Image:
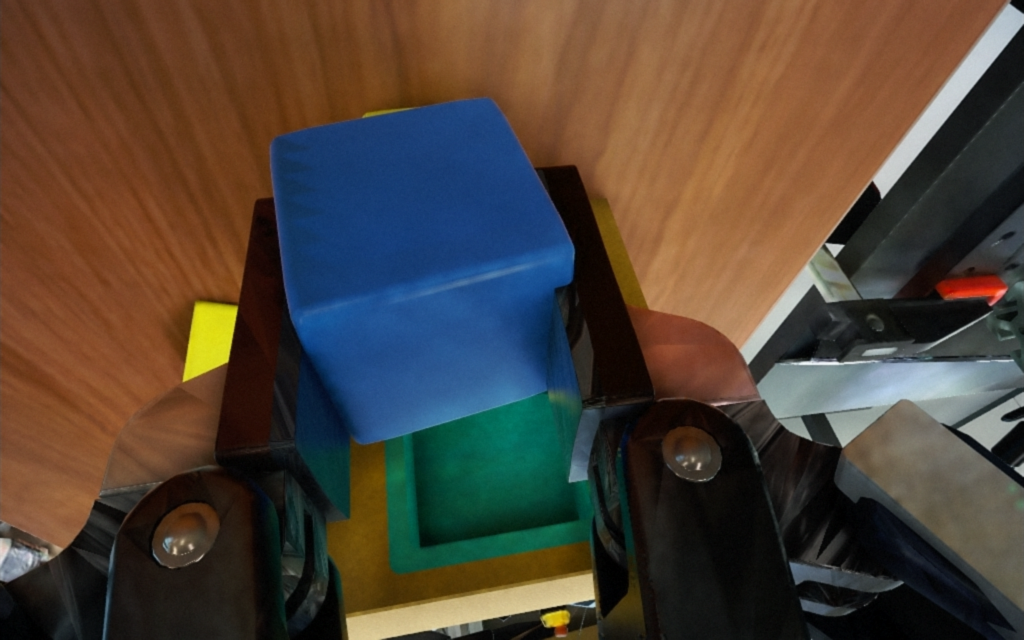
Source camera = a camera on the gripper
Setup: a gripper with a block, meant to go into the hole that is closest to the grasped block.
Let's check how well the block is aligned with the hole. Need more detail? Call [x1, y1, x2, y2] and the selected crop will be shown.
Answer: [220, 90, 770, 640]
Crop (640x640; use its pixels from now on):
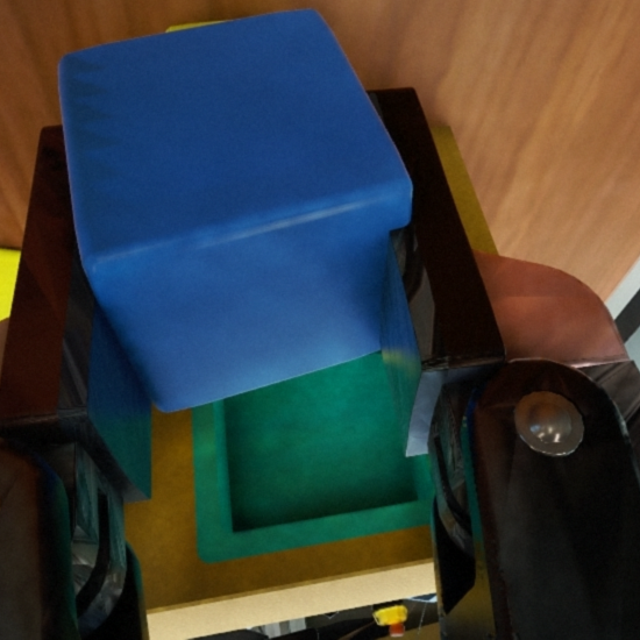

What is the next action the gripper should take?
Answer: Twist the block 9° clockwise, as seen from its tail end. Shift the block 7.1 mm to the right and 4.7 mm nearer to the camera. Then guide it straight in.

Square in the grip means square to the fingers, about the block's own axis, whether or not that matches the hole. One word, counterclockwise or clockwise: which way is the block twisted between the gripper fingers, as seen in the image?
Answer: counterclockwise

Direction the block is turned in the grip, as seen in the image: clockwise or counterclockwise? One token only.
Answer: counterclockwise

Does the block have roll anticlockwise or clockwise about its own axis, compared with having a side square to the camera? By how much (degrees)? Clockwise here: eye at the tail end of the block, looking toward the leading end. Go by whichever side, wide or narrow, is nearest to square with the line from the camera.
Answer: 5° anticlockwise

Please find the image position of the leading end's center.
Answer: (250, 287)

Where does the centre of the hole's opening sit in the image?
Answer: (314, 411)

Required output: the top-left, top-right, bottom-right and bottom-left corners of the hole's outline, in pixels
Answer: (208, 337), (389, 311), (435, 497), (221, 534)

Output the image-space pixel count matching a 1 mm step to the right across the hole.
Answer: 5.7

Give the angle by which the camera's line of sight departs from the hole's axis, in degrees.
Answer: 23

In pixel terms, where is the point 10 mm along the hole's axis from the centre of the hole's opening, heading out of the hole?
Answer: (312, 387)

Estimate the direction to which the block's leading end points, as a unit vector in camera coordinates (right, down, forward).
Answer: [0.00, 0.59, 0.81]

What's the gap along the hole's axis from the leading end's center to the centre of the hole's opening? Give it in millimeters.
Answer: 34.6 mm

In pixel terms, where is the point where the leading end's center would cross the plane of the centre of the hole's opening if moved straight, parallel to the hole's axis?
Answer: (270, 393)

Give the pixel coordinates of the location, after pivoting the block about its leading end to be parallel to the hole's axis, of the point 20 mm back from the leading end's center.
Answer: (231, 187)
